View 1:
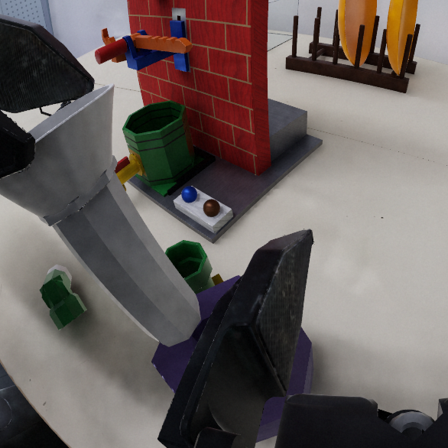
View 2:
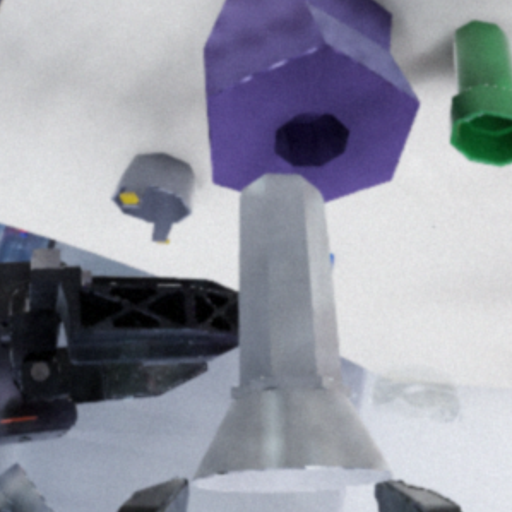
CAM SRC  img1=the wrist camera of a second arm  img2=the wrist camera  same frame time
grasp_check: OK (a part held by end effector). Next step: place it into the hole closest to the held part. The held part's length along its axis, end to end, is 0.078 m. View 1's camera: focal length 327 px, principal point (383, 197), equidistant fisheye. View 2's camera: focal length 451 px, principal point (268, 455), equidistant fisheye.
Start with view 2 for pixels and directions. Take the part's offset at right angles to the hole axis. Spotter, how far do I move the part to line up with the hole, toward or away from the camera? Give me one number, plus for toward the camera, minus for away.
-4.6 mm

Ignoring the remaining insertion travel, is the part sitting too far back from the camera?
No.

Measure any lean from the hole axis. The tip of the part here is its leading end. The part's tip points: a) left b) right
b

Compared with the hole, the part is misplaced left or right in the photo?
Left

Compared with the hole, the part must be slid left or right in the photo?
Right

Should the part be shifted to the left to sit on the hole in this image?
No
